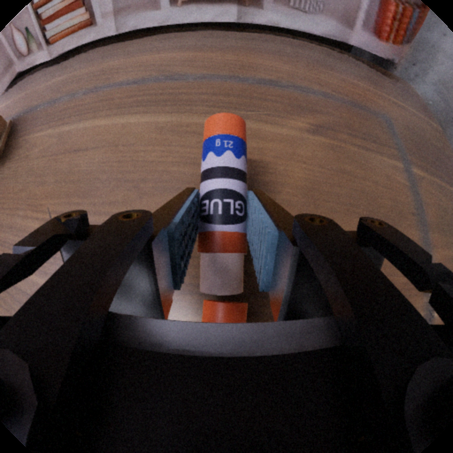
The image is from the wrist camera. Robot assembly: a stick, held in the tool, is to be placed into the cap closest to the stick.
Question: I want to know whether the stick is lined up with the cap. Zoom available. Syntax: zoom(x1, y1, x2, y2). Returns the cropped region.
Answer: zoom(80, 140, 300, 360)
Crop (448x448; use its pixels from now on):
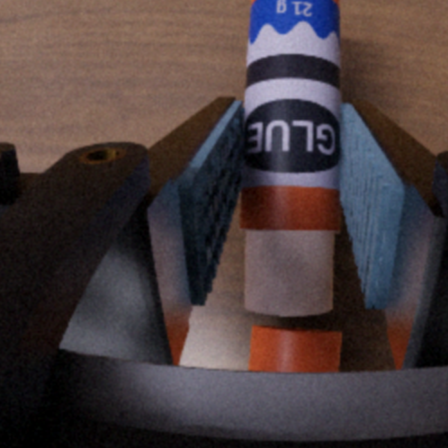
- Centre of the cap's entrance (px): (297, 329)
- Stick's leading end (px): (288, 307)
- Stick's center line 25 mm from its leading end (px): (290, 212)
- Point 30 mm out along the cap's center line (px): (305, 229)
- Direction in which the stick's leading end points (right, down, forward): [-0.02, 0.99, -0.13]
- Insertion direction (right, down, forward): [-0.09, 0.94, -0.32]
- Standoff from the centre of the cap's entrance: 6 mm
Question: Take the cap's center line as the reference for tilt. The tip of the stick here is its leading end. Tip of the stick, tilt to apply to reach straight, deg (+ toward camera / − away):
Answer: 12°
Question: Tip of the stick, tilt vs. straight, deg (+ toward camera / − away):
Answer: -12°
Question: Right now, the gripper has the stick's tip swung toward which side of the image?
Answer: Right
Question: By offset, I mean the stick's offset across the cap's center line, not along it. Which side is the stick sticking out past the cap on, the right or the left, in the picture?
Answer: left
